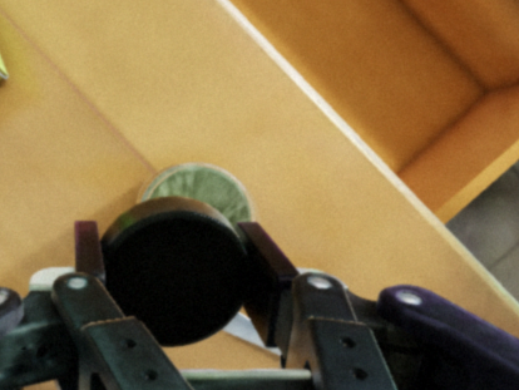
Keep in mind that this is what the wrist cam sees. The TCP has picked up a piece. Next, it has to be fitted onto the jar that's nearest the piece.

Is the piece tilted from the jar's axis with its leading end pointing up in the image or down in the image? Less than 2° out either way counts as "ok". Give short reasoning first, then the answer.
Leading end at (167, 263)
10 mm back along its center line: (173, 279)
If it were straight, that would be at (170, 269)
The difference has a component of 11.0 px down in the image
At about 3.41 px/mm, that's 11.0 / 3.41 = 3.2 mm
Its back end leans asin(3.2 / 10) = 19° that way, so its leading end points up in the image
Answer: Up
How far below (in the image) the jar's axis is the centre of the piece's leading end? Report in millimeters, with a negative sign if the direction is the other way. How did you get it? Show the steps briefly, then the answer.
Leading end at (167, 263), jar at (197, 221)
Gap along the axis ≈ 29.1 mm
Pushed straight on, it lands at (162, 250)
Its miss has a component of 29.5 px down in the image
Scale that way ≈ 2.75 px/mm
Offset = 29.5 / 2.75 = 10.7 mm
Answer: 10.7
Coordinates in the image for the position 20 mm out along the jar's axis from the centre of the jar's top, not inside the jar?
(204, 226)
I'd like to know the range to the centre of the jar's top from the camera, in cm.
19.8 cm
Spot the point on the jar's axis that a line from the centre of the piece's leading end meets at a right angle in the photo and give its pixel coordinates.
(208, 229)
